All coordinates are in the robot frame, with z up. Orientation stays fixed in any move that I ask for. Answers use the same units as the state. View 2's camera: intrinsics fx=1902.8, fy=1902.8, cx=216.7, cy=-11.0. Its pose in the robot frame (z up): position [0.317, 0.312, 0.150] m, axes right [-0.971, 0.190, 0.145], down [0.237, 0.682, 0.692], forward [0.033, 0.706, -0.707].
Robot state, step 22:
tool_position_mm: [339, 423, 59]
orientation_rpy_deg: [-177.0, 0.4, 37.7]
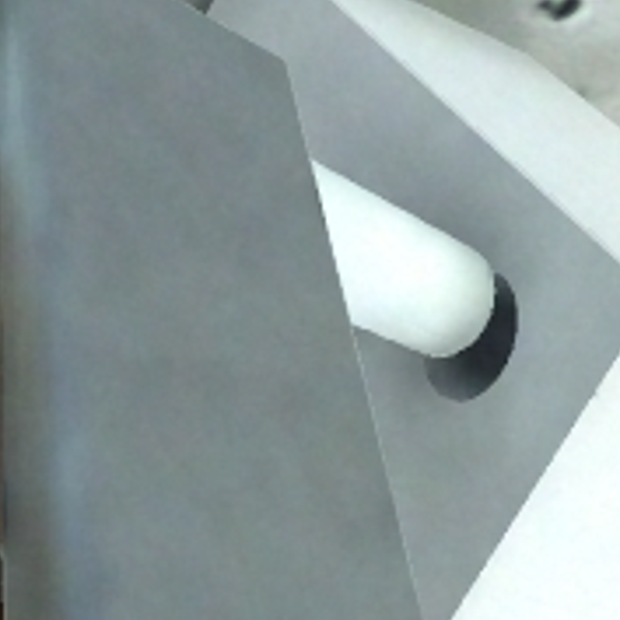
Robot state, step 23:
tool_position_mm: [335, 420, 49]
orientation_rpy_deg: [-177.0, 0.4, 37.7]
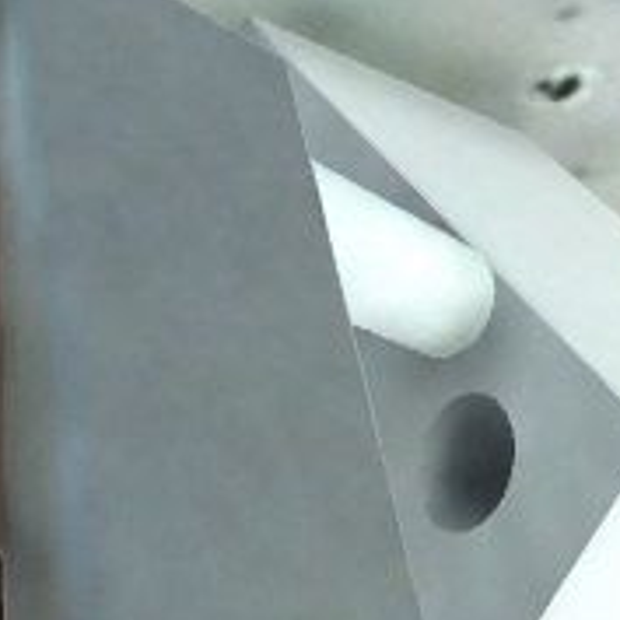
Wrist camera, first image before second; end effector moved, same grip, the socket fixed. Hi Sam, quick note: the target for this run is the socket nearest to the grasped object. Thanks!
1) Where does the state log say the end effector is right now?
[335, 420, 49]
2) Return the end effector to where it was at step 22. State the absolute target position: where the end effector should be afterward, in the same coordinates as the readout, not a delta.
[339, 423, 59]
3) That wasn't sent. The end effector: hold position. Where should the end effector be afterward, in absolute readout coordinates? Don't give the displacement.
[335, 420, 49]
